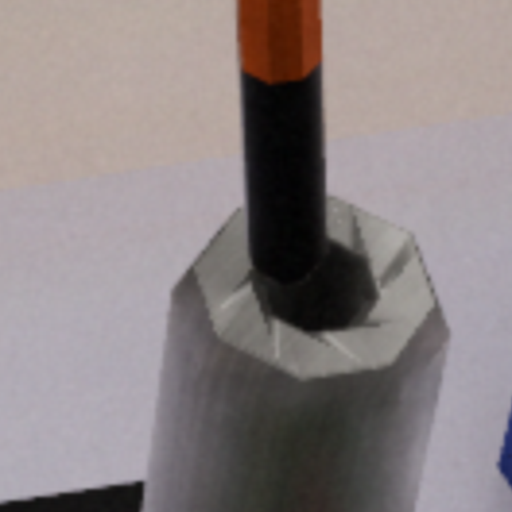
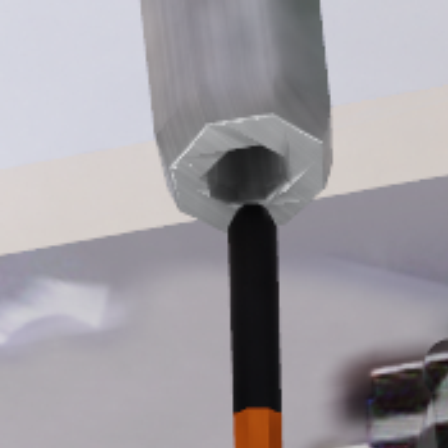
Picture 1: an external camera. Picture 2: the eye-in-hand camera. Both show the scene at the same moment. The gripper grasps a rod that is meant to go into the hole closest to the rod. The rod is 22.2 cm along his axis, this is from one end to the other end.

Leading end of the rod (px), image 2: (251, 210)
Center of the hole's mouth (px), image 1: (315, 284)
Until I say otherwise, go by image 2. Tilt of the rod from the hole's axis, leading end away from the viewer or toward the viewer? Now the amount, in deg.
6 degrees toward
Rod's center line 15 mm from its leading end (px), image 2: (254, 324)
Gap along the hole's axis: 2.3 mm
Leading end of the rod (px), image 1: (287, 271)
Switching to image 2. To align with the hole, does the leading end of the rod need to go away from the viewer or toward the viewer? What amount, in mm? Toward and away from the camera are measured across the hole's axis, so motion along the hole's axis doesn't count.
2.9 mm toward
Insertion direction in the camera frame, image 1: [-0.06, 0.64, 0.76]
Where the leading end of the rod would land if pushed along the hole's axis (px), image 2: (250, 193)
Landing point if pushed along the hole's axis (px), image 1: (285, 287)
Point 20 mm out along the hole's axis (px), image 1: (340, 140)
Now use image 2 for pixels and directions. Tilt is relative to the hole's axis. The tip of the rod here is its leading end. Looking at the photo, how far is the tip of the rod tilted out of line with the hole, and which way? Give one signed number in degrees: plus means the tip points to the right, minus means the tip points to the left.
5°
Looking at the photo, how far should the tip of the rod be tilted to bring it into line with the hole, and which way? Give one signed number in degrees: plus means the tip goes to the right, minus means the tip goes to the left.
-5°
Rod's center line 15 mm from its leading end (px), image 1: (283, 155)
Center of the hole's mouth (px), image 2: (249, 178)
